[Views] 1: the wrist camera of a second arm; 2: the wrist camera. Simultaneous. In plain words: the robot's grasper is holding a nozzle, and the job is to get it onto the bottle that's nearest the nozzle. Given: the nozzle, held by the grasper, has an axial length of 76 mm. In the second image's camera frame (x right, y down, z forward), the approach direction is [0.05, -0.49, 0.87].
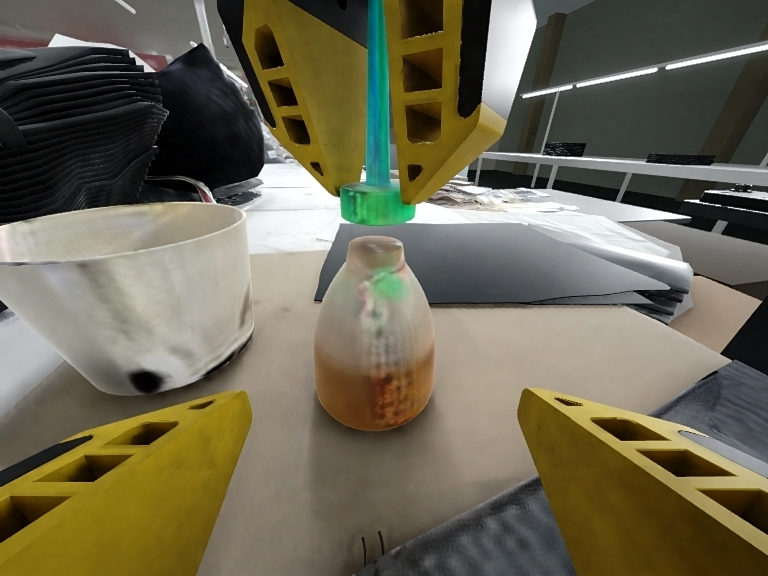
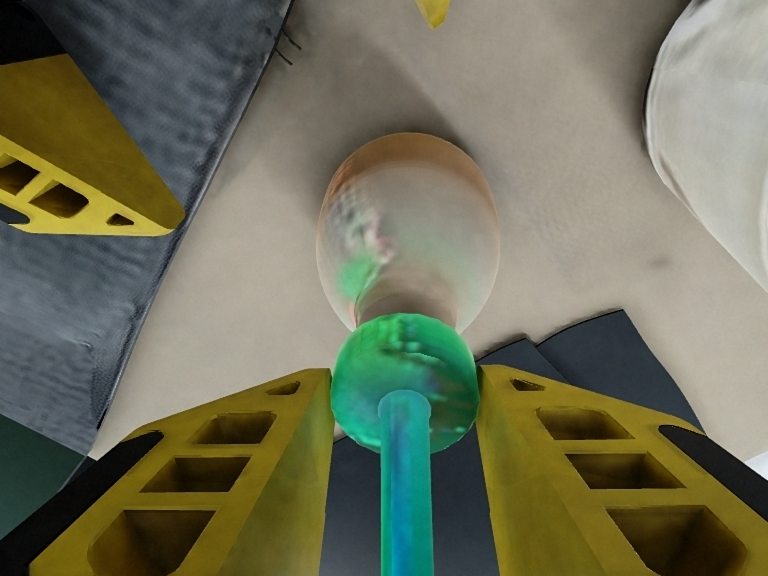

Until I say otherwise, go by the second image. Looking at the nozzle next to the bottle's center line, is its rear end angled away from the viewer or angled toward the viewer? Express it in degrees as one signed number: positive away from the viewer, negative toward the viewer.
-1
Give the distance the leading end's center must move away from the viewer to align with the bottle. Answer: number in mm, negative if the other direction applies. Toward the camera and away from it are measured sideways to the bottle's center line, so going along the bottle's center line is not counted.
-2
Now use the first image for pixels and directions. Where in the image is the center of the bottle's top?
(375, 243)
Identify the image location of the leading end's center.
(378, 216)
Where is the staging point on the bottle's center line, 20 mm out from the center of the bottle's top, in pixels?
(376, 197)
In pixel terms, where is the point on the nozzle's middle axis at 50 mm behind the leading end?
(377, 68)
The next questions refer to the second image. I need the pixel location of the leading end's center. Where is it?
(404, 370)
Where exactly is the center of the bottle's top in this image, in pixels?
(405, 334)
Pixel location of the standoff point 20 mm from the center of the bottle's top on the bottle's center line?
(404, 389)
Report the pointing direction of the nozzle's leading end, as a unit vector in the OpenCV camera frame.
[0.04, -0.47, 0.88]
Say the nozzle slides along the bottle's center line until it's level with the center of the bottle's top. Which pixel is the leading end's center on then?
(405, 339)
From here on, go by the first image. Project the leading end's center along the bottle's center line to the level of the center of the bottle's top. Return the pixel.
(377, 242)
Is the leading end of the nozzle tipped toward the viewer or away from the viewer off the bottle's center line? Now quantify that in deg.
away, 1 degree
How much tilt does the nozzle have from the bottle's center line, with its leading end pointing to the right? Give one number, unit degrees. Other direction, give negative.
+1
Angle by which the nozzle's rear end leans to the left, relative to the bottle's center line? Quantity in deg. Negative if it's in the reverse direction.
+1
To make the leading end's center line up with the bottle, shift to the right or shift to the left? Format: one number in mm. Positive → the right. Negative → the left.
-1
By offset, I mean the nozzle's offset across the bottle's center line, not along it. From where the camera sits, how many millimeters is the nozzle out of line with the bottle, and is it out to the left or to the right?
1 mm, to the right
